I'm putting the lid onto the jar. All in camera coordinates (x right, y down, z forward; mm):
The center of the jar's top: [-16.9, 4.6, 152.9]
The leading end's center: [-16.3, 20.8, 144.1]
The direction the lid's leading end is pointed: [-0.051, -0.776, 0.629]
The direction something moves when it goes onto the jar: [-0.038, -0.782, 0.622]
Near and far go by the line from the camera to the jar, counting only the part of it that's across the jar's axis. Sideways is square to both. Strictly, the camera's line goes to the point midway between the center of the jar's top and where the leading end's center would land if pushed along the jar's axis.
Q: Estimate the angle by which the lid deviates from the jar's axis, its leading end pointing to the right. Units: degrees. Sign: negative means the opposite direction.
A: -1
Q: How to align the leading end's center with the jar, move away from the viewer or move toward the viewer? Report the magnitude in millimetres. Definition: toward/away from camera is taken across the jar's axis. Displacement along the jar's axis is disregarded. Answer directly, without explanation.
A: Toward, 3.3 mm
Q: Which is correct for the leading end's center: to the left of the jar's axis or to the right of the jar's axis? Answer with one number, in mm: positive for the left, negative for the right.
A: -0.3
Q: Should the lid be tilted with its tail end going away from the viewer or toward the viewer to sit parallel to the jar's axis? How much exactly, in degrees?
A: Away, 1 deg
